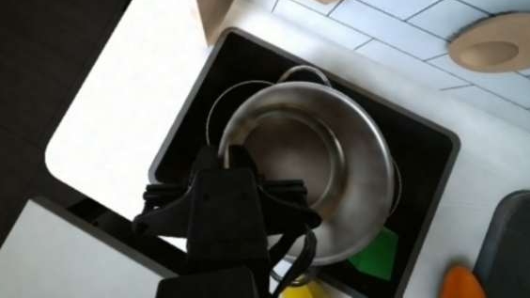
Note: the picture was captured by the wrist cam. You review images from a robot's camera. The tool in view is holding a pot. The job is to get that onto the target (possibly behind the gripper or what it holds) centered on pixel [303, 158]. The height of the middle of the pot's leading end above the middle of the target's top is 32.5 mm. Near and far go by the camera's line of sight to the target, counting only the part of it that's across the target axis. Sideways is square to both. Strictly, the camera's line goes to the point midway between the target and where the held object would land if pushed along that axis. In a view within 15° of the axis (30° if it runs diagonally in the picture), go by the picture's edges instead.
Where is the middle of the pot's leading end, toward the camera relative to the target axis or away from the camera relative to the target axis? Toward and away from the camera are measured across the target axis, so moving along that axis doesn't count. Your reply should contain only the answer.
Toward
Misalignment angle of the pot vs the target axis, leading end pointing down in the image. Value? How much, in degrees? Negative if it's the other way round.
7
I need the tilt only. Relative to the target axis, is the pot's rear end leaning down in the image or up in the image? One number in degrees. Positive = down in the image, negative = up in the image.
-7
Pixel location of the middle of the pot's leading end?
(284, 162)
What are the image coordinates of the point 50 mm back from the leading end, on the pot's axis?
(304, 165)
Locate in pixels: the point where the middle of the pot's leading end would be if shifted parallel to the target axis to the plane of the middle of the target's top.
(276, 157)
